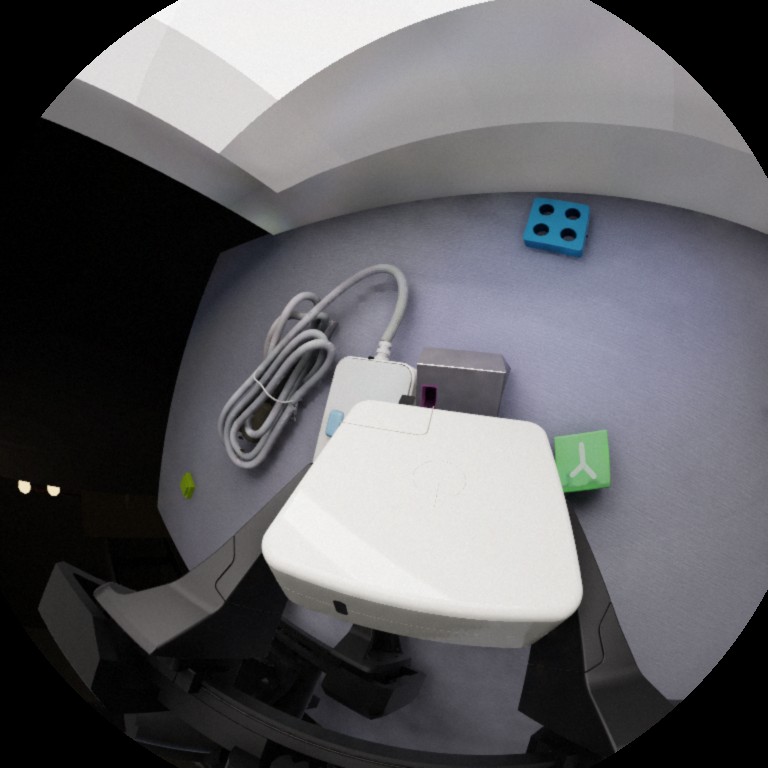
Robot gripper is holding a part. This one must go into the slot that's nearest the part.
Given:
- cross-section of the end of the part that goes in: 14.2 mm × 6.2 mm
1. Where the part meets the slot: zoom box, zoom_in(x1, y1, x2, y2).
zoom_in(360, 350, 530, 520)
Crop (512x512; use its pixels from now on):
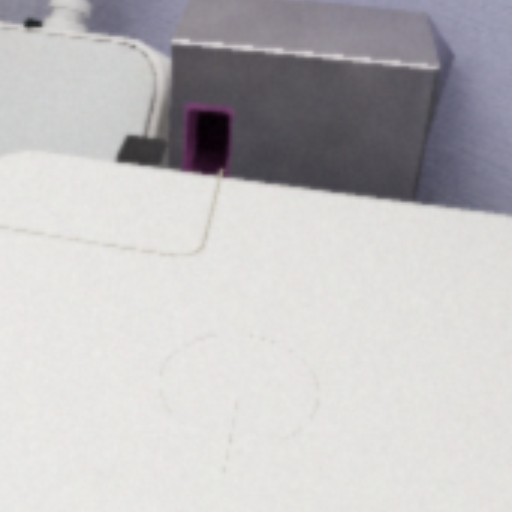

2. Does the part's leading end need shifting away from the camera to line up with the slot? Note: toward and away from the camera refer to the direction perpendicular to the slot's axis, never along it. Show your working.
Leading end at [144, 177], slot at [207, 150]
Gap along the axis ≈ 21.4 mm
Pushed straight in, it lands at [169, 112]
Its miss has a component of 24.9 px towards the camera
Scale that way ≈ 5.12 px/mm
Offset = 24.9 / 5.12 = 4.9 mm
Final answer: Yes

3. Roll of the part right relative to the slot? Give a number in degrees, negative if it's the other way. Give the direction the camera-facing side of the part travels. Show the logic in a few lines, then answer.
Across its leading end, its midline runs from [124, 174] to [165, 180]
Matched to the slot, that would run from [124, 175] to [165, 179]
So it's rolled about 2° right
Final answer: 2

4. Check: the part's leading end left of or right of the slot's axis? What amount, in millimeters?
Left, 8.1 mm

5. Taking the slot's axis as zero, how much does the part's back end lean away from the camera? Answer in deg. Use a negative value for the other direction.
-1

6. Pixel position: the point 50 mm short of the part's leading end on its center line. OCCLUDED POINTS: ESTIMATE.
[49, 415]

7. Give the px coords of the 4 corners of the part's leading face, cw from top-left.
[126, 132], [168, 138], [162, 220], [122, 214]

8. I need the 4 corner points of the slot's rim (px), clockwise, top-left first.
[188, 108], [230, 113], [225, 190], [184, 185]

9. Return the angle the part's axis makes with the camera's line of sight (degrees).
32°

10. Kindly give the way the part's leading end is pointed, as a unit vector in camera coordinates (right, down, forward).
[0.26, -0.43, 0.87]

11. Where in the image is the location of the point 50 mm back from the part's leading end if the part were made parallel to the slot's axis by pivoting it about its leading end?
[48, 421]
